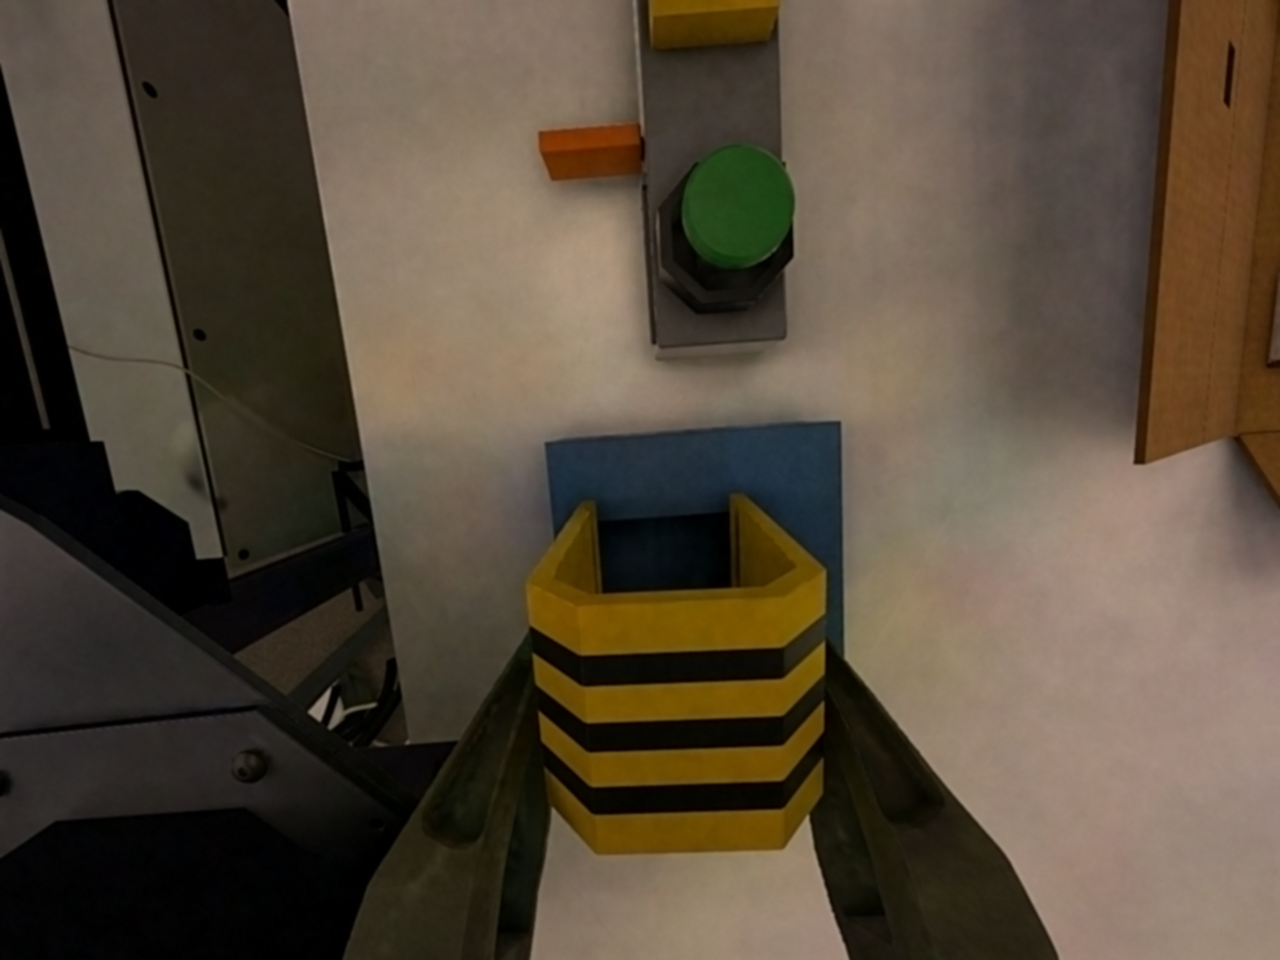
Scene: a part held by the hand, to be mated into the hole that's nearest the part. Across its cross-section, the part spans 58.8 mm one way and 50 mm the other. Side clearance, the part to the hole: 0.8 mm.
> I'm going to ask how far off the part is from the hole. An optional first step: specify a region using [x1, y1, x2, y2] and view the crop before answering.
[430, 410, 880, 860]
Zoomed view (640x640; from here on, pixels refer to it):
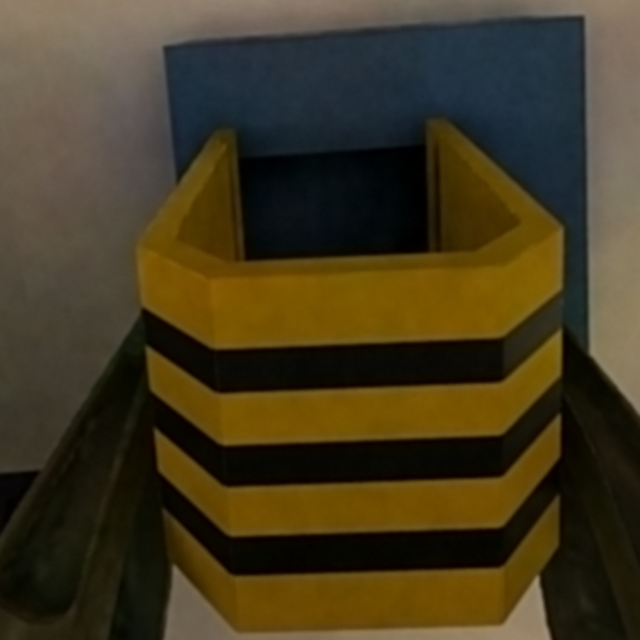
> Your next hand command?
Shift the part 0.0089 m to the far side. Then guide it straight in.
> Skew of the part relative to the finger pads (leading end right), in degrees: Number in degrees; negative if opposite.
0.3
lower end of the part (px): [334, 217]
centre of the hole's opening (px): [338, 245]
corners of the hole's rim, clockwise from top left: [217, 159], [446, 143], [454, 328], [234, 343]
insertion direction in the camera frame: [0.00, -0.13, 0.99]
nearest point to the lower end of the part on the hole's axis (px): [338, 249]
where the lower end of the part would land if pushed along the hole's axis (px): [333, 213]
